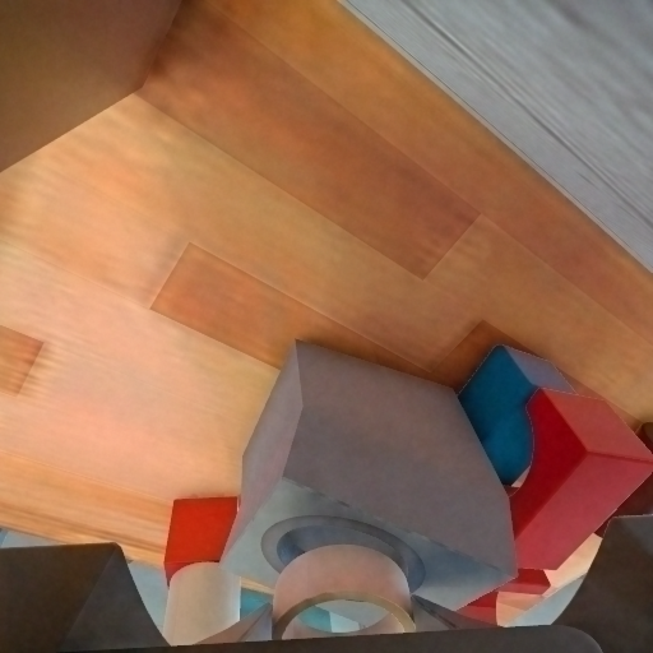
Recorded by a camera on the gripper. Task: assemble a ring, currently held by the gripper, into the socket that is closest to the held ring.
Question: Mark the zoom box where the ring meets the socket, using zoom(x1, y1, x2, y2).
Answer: zoom(150, 353, 450, 653)
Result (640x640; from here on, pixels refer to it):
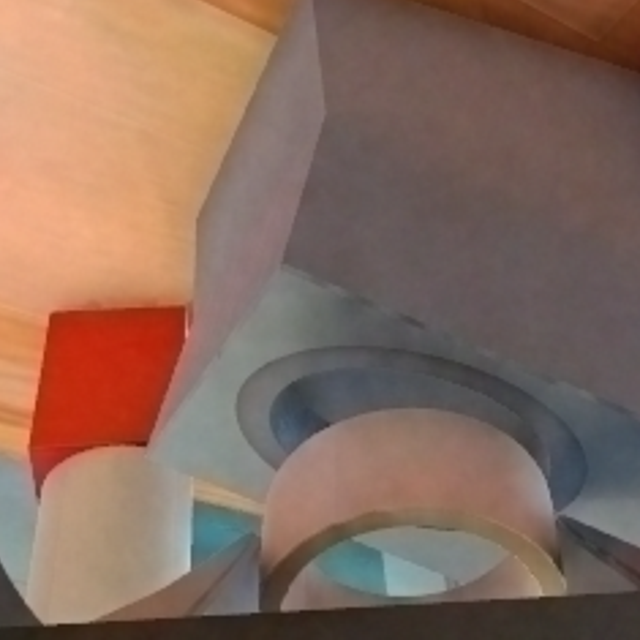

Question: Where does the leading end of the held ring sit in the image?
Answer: [407, 514]

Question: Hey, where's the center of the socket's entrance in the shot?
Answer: [406, 446]

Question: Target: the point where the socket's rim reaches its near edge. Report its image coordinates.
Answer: [417, 373]

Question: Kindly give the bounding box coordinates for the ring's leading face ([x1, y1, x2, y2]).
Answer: [264, 406, 550, 611]

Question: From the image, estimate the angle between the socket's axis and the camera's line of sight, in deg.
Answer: 64°

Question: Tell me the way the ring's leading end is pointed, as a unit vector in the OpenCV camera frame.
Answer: [-0.02, -0.38, 0.92]

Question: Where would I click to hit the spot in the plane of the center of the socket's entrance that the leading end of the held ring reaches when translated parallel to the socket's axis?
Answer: [418, 446]

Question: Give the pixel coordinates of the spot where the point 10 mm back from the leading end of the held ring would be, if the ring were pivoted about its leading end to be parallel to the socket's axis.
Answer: [395, 592]

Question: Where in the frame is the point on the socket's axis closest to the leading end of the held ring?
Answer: [395, 514]

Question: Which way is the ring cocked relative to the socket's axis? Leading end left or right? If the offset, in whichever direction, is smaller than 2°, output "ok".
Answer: left

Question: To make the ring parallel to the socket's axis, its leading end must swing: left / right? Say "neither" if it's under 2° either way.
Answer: right

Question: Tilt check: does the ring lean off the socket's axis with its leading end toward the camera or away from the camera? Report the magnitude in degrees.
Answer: away, 17°

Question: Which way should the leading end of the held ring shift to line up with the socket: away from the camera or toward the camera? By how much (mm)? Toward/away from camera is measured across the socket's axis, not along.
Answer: away, 0.8 mm

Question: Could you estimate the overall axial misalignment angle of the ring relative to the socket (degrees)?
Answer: 19°
